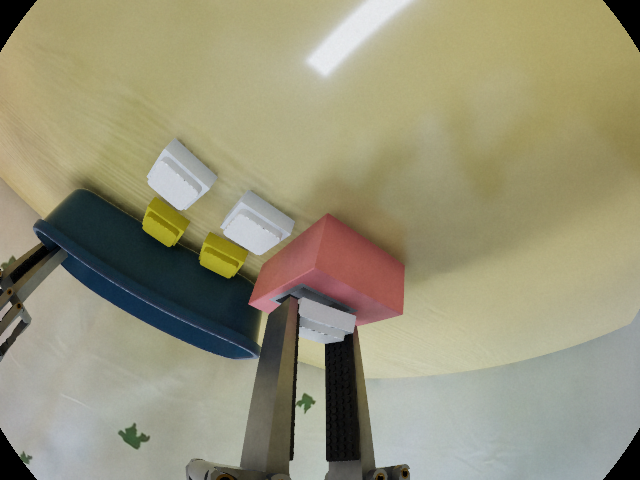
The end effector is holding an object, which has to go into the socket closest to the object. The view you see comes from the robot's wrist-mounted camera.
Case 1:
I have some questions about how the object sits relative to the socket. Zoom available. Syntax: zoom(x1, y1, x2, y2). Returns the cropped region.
zoom(250, 240, 400, 390)
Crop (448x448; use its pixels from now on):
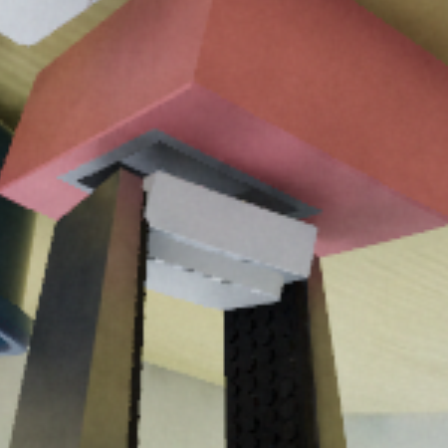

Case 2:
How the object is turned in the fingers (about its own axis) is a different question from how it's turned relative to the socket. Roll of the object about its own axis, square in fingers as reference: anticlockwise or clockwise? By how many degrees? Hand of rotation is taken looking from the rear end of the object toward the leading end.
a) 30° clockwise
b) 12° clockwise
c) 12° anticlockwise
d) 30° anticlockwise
c

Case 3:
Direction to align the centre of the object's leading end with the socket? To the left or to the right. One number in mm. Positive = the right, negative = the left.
-4

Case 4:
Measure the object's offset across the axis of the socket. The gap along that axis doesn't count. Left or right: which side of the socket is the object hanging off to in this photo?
right

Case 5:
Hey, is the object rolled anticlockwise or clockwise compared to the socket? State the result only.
Anticlockwise

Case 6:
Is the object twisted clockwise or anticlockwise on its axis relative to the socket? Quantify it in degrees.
10° anticlockwise

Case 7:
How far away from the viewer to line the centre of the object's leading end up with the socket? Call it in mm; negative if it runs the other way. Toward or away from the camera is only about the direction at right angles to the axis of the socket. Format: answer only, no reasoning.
4

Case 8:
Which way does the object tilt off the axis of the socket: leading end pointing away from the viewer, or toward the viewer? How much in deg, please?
4° toward

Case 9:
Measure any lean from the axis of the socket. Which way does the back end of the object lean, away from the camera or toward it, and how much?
Away from the camera, 4 degrees.

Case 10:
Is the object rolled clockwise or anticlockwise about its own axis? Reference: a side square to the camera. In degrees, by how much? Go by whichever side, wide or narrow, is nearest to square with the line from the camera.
21° clockwise

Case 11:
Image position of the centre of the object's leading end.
[203, 216]

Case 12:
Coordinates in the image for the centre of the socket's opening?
[184, 196]

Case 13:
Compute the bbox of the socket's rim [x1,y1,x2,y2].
[75, 141, 301, 238]

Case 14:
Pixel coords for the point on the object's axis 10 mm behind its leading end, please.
[191, 266]

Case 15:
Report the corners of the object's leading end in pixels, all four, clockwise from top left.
[102, 204], [157, 169], [318, 226], [239, 251]

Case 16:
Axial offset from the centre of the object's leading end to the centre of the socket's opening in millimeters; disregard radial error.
5 mm

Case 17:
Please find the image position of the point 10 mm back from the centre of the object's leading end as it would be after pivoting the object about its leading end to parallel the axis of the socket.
[192, 265]

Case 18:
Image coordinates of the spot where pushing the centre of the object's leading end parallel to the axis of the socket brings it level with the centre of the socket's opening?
[208, 193]
